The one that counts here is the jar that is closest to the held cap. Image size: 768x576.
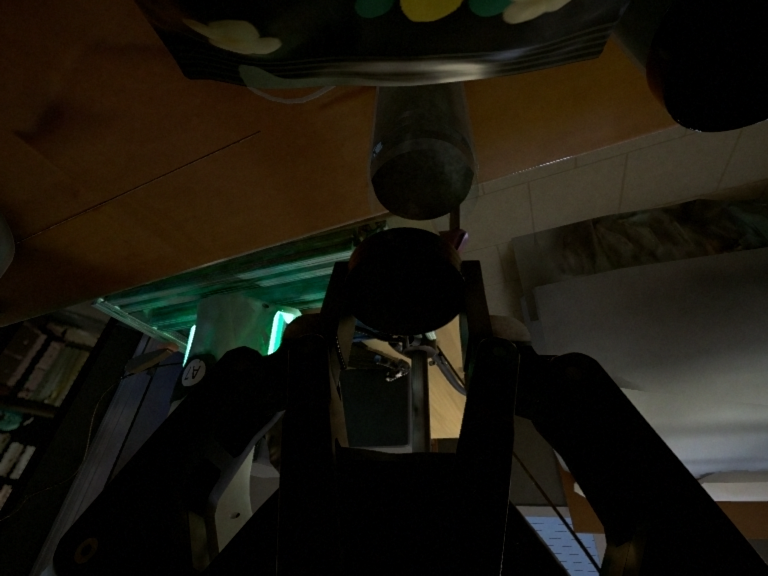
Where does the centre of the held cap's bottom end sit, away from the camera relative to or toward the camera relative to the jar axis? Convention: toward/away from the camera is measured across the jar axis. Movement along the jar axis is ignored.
away
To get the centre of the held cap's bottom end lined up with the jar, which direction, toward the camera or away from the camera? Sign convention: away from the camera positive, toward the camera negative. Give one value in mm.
-23.9
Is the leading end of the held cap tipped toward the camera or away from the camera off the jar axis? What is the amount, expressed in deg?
away, 9.9°
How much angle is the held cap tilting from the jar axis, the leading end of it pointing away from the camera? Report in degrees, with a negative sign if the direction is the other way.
+9.9
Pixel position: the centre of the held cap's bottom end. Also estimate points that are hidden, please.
(404, 274)
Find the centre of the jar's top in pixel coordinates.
(422, 184)
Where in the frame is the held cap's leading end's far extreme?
(405, 312)
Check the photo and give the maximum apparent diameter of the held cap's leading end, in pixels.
116 px
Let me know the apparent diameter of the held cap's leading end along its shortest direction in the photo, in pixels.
86 px
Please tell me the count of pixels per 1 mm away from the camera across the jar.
2.2
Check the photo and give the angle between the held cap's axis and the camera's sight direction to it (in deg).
42.1°
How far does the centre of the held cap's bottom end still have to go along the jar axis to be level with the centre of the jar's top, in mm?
23.9 mm
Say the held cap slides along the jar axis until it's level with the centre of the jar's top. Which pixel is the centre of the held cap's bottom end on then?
(405, 230)
